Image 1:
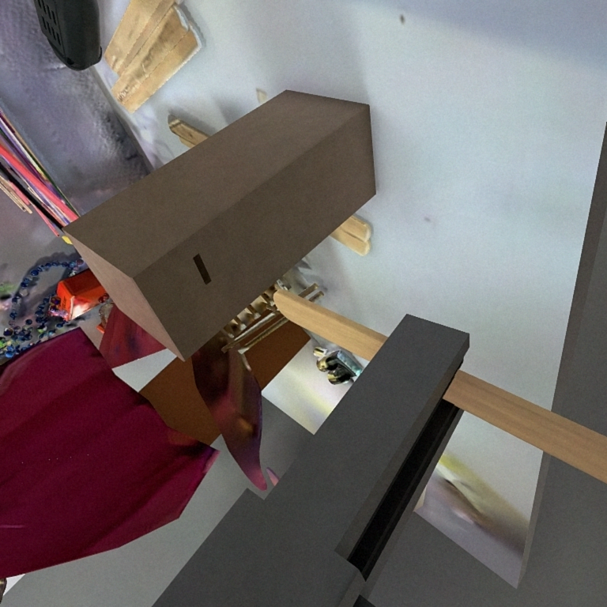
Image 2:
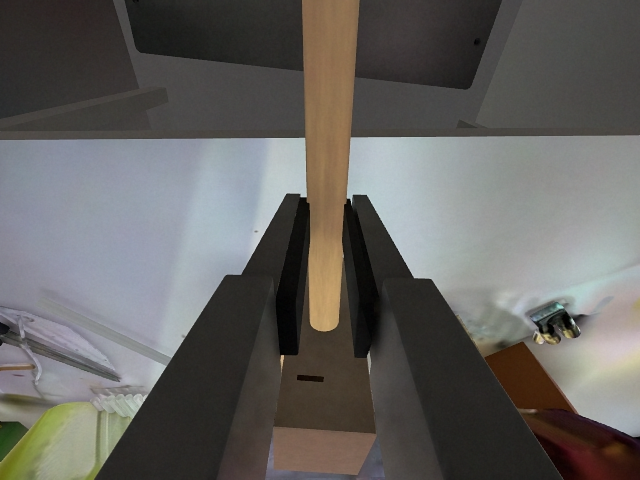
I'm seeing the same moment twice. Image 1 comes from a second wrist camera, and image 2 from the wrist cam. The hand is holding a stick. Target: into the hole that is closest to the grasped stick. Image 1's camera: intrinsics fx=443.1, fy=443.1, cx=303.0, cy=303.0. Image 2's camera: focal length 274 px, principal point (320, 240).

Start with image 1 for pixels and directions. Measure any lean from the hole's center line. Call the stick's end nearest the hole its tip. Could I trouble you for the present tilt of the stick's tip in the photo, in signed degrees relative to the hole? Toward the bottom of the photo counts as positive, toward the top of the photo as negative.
+3°
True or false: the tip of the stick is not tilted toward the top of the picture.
True
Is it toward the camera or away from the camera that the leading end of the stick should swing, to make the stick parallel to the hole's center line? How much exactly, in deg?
toward, 4°
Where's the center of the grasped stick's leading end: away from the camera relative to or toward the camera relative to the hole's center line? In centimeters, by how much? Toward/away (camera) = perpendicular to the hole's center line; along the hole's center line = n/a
away, 0.50 cm
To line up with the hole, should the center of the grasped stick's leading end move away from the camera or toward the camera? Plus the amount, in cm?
toward, 0.50 cm
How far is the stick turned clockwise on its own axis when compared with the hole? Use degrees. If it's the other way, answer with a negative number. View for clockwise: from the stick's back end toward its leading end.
0
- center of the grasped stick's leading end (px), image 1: (275, 300)
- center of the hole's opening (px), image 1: (202, 269)
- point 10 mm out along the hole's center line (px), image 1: (223, 281)
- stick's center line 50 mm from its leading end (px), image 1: (436, 378)
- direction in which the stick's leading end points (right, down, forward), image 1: [-0.71, -0.33, 0.62]
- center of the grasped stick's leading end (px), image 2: (323, 330)
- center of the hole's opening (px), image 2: (310, 378)
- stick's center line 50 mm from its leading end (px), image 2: (326, 216)
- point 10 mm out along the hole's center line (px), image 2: (312, 365)
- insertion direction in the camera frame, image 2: [-0.09, 0.82, 0.56]
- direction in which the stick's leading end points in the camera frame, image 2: [-0.01, 0.83, 0.56]
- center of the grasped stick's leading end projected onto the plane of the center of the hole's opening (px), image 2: (317, 367)
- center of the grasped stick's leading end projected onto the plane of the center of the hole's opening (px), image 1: (217, 267)
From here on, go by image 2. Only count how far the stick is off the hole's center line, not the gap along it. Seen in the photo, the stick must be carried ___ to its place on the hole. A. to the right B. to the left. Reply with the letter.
B
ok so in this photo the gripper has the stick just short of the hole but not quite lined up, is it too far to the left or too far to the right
too far to the right
